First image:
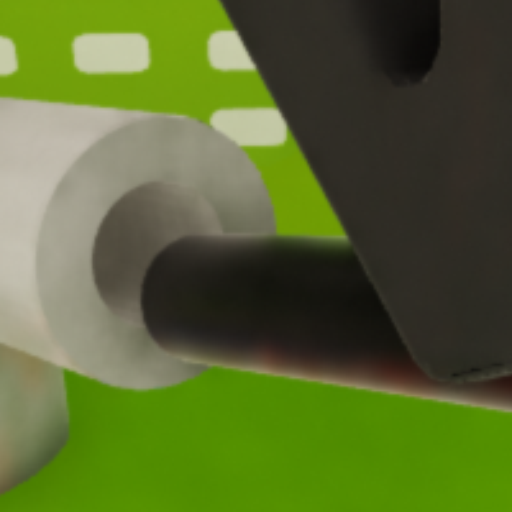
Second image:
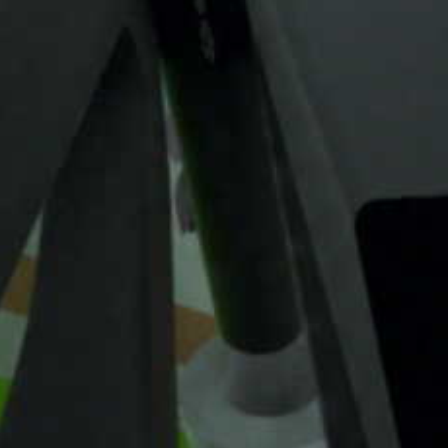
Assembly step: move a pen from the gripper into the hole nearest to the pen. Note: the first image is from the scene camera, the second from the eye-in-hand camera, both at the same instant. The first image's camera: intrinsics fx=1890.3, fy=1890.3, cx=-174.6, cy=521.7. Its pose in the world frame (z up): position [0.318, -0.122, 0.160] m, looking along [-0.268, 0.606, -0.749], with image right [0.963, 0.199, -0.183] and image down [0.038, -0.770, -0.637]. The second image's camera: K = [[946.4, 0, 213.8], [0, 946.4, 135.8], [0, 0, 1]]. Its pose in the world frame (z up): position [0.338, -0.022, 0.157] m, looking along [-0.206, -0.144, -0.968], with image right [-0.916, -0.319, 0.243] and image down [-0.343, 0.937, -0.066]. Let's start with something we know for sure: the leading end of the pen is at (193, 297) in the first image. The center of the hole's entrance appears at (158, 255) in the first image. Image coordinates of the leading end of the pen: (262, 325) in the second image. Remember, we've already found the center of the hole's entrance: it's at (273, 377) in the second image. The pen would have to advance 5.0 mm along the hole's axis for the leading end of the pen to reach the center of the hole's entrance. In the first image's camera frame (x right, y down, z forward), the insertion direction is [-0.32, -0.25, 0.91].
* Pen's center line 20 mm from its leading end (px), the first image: (343, 310)
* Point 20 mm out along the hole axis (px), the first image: (305, 290)
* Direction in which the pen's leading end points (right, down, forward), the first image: [-0.29, -0.15, 0.94]
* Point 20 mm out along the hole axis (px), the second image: (241, 221)
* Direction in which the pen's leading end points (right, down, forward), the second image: [0.16, 0.81, 0.56]
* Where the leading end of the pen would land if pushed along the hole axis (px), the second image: (270, 361)
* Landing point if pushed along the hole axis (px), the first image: (160, 288)
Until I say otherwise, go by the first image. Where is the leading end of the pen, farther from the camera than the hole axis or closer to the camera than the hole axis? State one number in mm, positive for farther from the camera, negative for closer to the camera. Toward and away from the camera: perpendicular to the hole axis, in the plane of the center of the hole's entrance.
0.9
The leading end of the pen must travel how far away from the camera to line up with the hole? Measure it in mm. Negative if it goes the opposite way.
-0.9
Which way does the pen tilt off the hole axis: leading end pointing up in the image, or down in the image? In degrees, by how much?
Down, 5°
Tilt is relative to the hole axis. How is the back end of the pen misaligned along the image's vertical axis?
Tilted up
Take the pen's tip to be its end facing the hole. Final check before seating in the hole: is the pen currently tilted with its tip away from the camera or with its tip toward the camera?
It is tilted with its tip 3° away from the camera.
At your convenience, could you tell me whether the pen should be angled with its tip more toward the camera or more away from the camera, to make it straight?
Toward
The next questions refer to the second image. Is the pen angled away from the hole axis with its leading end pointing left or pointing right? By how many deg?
Left, 1°
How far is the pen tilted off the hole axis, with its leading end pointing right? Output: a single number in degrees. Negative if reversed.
-1
